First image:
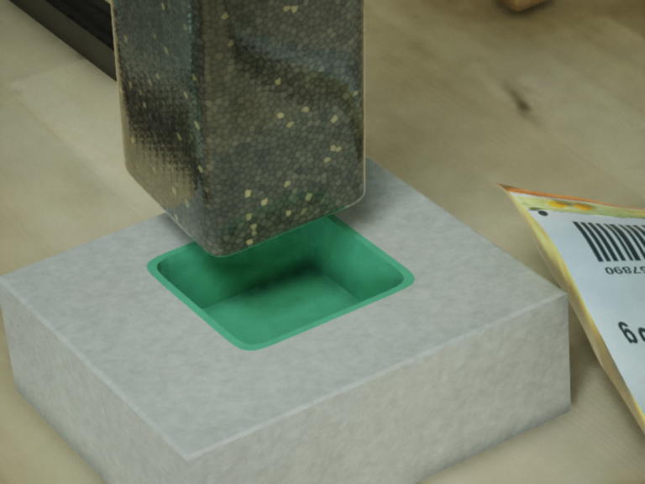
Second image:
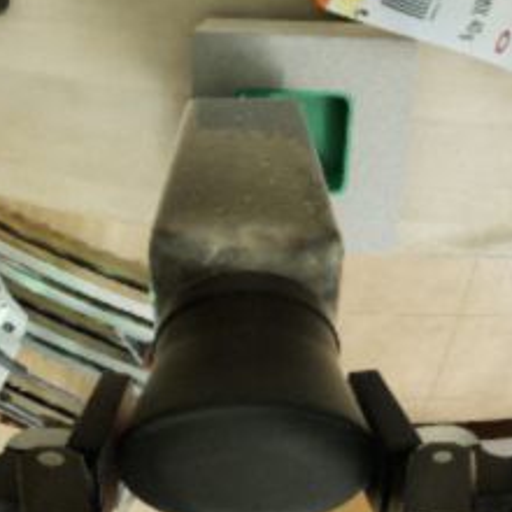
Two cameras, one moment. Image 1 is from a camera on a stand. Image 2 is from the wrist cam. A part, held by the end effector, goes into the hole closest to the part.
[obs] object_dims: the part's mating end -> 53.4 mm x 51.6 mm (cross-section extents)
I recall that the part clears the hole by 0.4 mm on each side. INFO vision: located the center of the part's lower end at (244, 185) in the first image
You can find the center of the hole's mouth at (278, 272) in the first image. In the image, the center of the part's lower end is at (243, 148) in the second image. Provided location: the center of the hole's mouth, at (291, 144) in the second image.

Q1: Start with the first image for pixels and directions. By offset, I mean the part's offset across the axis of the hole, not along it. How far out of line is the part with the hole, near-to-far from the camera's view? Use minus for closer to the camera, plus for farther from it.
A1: +20.6 mm
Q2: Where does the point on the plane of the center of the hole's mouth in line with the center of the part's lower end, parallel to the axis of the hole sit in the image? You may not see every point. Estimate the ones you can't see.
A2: (249, 236)
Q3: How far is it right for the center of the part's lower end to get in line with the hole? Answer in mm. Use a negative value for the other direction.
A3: 7.0
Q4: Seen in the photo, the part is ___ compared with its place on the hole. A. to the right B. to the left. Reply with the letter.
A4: B
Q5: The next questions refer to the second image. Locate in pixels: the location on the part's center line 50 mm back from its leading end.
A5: (244, 200)
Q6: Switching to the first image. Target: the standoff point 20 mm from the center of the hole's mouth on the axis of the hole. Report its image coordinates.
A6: (272, 210)
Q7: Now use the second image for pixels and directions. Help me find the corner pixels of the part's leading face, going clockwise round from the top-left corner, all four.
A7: (187, 96), (301, 97), (297, 194), (189, 194)
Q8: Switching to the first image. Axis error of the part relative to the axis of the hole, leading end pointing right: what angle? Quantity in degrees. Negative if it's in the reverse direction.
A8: -3
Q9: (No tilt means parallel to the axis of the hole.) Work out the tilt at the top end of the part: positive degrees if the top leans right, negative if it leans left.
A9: +3°
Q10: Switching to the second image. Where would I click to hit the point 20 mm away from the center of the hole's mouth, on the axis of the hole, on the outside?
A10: (289, 160)
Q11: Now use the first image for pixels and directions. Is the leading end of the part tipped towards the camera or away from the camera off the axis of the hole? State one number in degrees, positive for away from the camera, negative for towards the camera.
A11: 7
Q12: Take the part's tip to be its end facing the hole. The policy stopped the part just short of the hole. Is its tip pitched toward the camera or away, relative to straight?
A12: Its tip is pitched away from the camera.
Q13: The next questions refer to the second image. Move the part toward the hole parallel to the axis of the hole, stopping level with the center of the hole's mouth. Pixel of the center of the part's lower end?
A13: (248, 135)
